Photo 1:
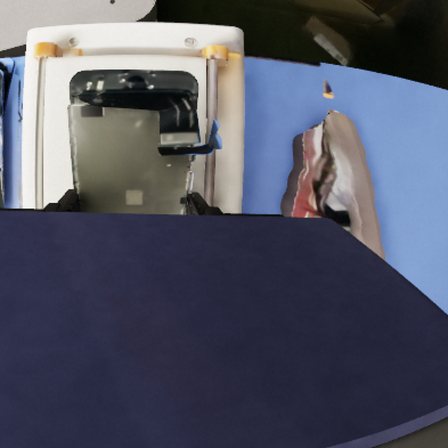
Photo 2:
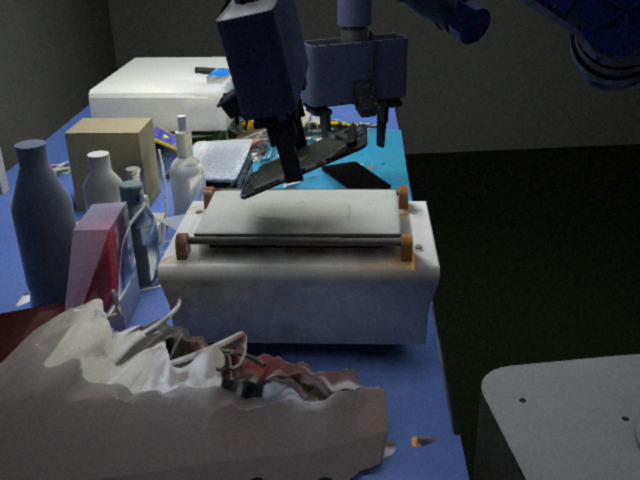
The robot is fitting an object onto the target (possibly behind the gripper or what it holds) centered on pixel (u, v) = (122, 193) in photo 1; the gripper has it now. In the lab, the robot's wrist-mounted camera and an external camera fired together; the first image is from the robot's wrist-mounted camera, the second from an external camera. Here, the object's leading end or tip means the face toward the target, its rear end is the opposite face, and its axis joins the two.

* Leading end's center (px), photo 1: [133, 193]
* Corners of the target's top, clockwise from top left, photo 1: [45, 57], [206, 55], [197, 323], [49, 318]
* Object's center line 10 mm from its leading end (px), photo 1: [132, 203]
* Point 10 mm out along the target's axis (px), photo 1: [120, 194]
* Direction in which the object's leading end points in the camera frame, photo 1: [-0.03, -0.55, 0.83]
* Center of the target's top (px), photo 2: [301, 210]
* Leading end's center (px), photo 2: [304, 163]
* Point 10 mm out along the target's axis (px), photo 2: [301, 200]
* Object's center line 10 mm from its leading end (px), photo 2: [299, 154]
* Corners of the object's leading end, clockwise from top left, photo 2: [248, 177], [367, 124], [368, 147], [240, 202]
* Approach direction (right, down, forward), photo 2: [0.02, 0.91, 0.42]
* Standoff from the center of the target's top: 53 mm
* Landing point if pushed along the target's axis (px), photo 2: [306, 214]
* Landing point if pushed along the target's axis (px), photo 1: [137, 185]
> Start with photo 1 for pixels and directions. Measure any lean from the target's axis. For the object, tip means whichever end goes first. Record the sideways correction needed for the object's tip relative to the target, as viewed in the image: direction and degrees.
Right, 3°
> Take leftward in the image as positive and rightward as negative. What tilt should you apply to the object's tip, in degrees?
-3°
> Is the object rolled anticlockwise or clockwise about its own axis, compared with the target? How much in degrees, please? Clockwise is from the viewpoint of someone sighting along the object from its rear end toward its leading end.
1° clockwise
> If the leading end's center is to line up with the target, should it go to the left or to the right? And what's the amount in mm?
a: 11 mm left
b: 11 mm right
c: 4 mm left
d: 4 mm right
a
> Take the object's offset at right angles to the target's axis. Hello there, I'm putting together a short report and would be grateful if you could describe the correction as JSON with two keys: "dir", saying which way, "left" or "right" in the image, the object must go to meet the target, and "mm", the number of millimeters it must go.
{"dir": "left", "mm": 11}
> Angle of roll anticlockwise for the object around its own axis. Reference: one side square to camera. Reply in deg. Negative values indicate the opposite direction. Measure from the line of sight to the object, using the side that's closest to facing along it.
+1
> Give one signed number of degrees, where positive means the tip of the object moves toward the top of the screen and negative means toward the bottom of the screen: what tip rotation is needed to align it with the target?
-25
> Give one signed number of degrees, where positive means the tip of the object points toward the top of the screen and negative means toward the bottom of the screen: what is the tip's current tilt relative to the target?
25
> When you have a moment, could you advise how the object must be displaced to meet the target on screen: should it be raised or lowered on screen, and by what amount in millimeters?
Lowered, 5 mm
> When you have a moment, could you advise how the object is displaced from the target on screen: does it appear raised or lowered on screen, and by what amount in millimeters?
Raised, 5 mm
